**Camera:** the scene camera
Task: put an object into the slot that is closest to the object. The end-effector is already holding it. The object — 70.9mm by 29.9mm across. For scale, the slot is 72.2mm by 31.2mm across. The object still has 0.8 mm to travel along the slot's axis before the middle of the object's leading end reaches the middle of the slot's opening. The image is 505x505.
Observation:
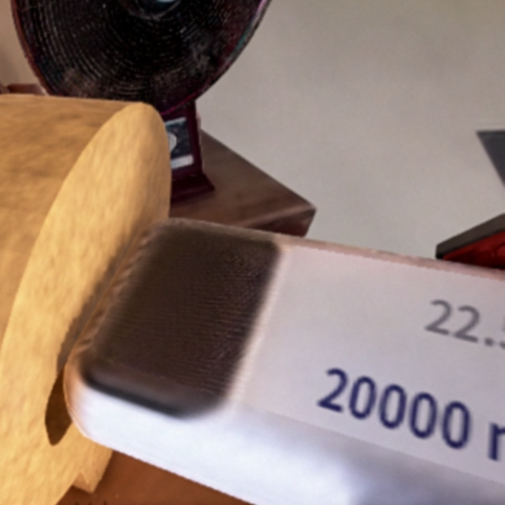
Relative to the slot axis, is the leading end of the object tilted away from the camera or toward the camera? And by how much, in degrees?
0°
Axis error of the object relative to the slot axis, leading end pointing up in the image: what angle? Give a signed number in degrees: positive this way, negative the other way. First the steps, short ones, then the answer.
Leading end at x=102, y=315
50 mm back along its center line: x=293, y=366
If it were straight, that would be at x=293, y=368
The difference has a component of 1.8 px up in the image
At about 4.17 px/mm, that's 1.8 / 4.17 = 0.4 mm
Its rear end leans asin(0.4 / 50) = 0° that way
Answer: 0
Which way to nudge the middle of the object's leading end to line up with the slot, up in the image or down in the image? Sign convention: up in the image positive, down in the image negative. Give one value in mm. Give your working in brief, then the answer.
Leading end at x=102, y=315, slot at x=99, y=340
Gap along the axis ≈ 0.8 mm
Pushed straight in, it lands at x=100, y=314
Its miss has a component of 24.8 px up in the image
Scale that way ≈ 3.36 px/mm
Offset = 24.8 / 3.36 = 7.4 mm
Answer: -7.4
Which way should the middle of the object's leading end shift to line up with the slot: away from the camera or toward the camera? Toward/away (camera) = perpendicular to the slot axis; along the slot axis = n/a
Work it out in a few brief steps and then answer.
Leading end at x=102, y=315, slot at x=99, y=340
Gap along the axis ≈ 0.8 mm
Pushed straight in, it lands at x=100, y=314
Its miss has a component of 7.7 px toward the camera
Scale that way ≈ 0.91 px/mm
Offset = 7.7 / 0.91 = 8.5 mm
Answer: away
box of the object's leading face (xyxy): [58, 232, 138, 403]
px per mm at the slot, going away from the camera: 0.9
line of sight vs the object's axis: 74°
